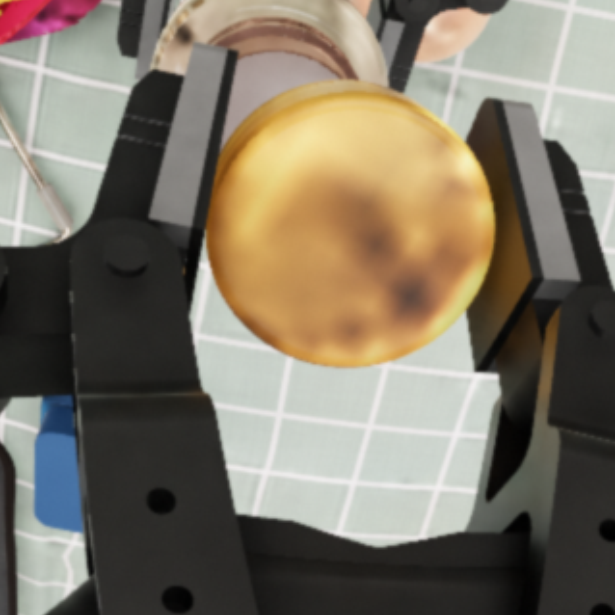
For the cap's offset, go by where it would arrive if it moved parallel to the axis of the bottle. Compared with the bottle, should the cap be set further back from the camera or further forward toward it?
Further forward

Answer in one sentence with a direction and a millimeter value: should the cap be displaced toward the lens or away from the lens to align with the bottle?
It should be displaced 2.2 mm toward the lens.

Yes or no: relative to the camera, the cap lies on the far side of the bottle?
Yes

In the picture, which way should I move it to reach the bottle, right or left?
left

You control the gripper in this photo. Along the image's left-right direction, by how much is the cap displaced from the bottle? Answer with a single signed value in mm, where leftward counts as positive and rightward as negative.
-8.6 mm

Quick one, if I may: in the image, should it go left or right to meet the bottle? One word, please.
left

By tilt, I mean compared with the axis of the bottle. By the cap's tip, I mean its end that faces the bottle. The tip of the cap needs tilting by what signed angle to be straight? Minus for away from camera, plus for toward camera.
+8°

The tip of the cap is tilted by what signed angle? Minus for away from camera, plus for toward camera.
-8°

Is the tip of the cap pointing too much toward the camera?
No

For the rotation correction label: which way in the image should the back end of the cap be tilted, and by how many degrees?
Left, 2°

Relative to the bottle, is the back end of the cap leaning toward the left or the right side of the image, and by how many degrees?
Toward the right side, 2 degrees
